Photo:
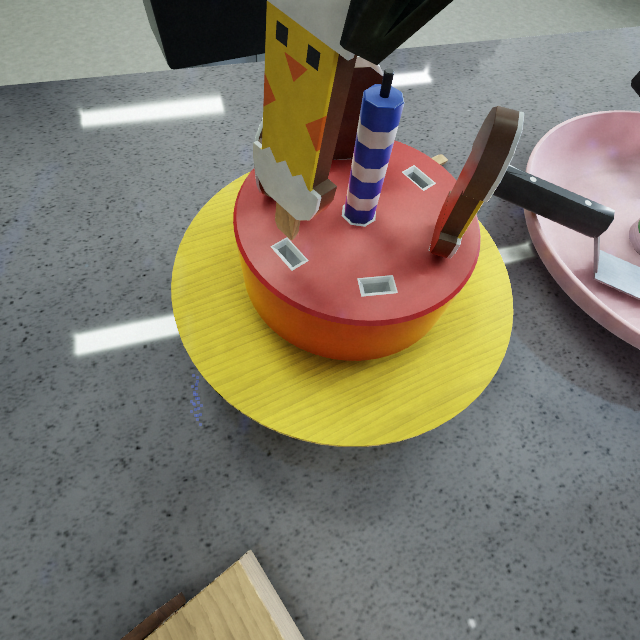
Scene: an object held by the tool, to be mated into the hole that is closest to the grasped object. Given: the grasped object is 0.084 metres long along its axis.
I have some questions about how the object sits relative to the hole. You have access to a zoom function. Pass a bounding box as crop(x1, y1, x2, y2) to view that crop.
crop(210, 180, 350, 320)
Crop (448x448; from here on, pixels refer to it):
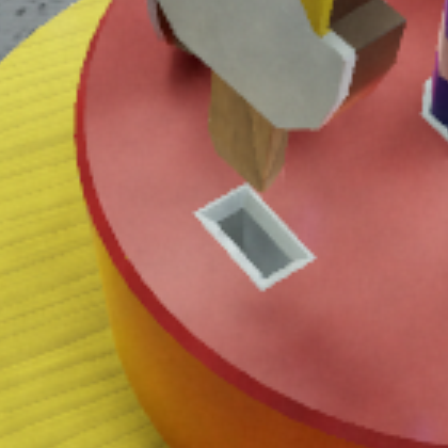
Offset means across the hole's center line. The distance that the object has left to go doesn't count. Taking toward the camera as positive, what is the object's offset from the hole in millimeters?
2.5 mm
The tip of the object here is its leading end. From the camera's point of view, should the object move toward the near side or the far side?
Toward the far side.
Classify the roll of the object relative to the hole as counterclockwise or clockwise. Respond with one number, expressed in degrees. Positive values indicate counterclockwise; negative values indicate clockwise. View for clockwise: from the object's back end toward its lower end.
7
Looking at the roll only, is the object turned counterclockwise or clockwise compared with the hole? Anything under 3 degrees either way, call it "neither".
Counterclockwise
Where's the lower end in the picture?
[241, 170]
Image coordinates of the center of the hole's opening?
[254, 235]
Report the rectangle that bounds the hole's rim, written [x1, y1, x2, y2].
[205, 192, 303, 280]
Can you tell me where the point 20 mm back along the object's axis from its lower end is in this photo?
[259, 34]
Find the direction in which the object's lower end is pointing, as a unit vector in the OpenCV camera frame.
[-0.17, 0.44, 0.88]
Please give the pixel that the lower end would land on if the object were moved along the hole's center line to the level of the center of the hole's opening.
[243, 252]
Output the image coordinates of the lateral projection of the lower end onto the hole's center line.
[253, 152]
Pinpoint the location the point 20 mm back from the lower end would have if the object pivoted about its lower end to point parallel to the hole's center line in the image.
[238, 30]
